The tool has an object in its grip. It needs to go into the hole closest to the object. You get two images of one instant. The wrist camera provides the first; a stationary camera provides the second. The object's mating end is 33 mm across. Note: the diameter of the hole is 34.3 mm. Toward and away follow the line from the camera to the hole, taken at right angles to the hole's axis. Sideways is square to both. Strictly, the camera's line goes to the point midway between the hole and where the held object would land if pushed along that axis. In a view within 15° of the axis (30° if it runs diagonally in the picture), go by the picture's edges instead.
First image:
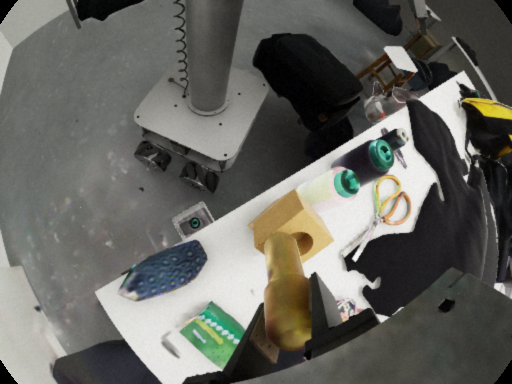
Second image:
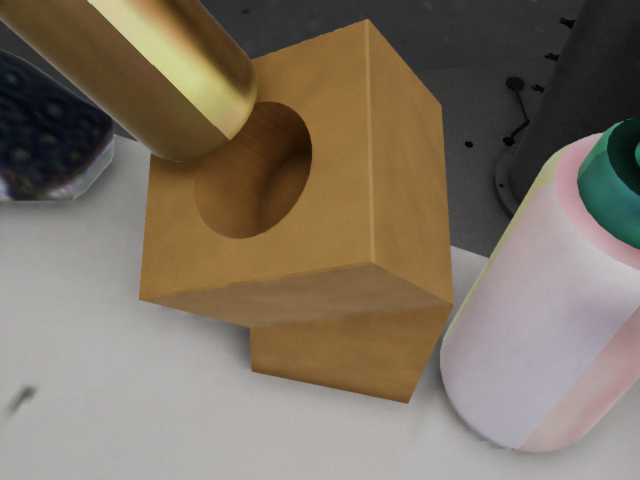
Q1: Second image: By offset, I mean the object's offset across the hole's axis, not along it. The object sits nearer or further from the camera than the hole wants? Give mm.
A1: Further, 18.8 mm.
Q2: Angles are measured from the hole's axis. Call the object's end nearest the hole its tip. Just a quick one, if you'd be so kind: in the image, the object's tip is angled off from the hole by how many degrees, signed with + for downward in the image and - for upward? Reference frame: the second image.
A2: +10.4°
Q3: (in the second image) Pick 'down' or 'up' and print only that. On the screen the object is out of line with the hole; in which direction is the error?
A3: up
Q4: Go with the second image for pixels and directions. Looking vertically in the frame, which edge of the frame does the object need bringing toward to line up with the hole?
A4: The bottom edge
